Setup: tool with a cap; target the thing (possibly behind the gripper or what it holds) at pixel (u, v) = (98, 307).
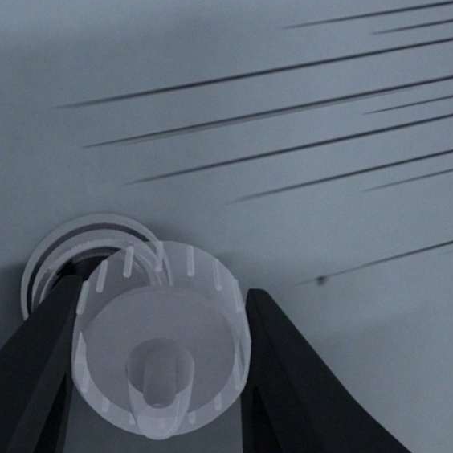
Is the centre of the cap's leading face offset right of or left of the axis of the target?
right

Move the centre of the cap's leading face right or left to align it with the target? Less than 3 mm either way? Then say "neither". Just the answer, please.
left

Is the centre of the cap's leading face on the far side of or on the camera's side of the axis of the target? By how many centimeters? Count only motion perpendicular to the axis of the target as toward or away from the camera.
0.32 cm to the far side

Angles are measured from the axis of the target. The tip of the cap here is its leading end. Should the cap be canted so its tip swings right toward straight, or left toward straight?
Left

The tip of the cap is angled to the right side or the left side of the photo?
It is angled to the right side.

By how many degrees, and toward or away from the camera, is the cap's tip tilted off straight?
4 degrees, toward the camera.

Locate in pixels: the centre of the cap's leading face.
(161, 316)

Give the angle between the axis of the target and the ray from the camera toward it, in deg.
28

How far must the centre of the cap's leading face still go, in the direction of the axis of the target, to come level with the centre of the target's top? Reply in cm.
0.55 cm

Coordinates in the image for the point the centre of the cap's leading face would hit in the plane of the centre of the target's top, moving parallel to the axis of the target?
(155, 301)
